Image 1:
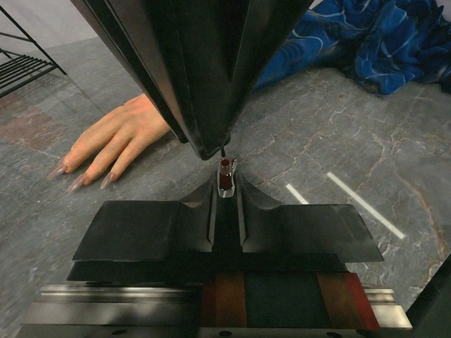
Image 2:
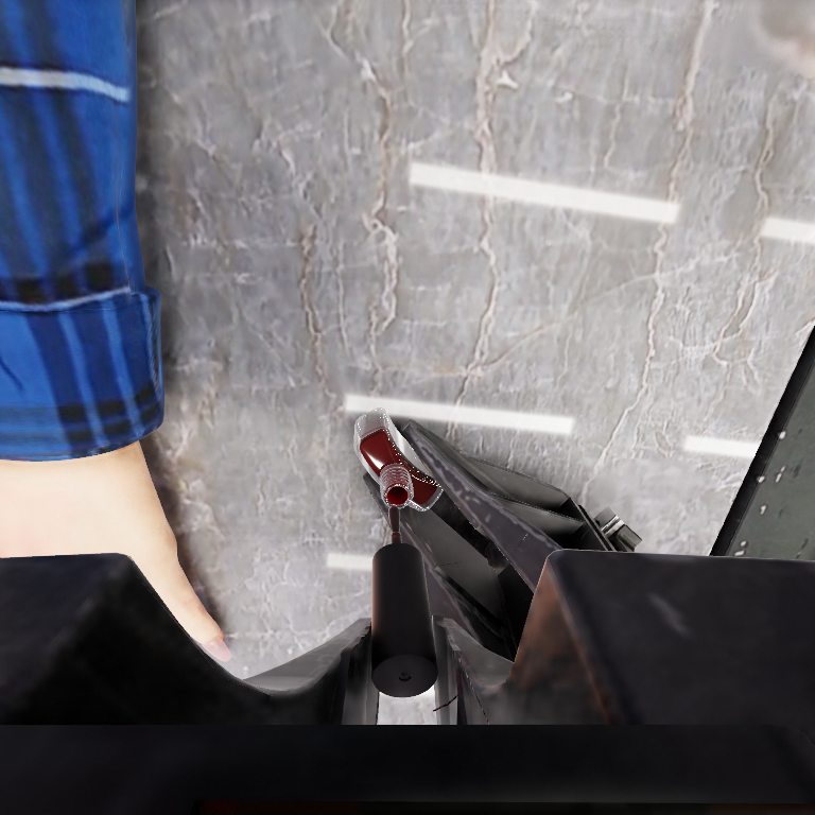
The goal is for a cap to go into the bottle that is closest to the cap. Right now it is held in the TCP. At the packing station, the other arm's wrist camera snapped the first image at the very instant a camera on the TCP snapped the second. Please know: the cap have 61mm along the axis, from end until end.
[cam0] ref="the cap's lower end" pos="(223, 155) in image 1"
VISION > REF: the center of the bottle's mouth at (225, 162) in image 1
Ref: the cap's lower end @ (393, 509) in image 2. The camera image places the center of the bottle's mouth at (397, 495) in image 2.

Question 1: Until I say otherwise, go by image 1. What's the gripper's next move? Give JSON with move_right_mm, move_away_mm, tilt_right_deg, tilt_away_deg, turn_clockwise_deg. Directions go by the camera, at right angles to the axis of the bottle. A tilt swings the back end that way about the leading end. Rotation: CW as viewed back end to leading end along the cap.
{"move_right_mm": 1.0, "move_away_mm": -1.2, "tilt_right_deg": 4, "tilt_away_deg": 4, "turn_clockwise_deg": 0}
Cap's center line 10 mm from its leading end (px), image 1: (222, 149)
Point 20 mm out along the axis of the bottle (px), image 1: (224, 149)
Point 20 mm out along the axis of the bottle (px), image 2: (400, 528)
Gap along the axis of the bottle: 0.9 cm
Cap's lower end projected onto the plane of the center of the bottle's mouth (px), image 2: (393, 496)
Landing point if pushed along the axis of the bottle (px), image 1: (224, 161)
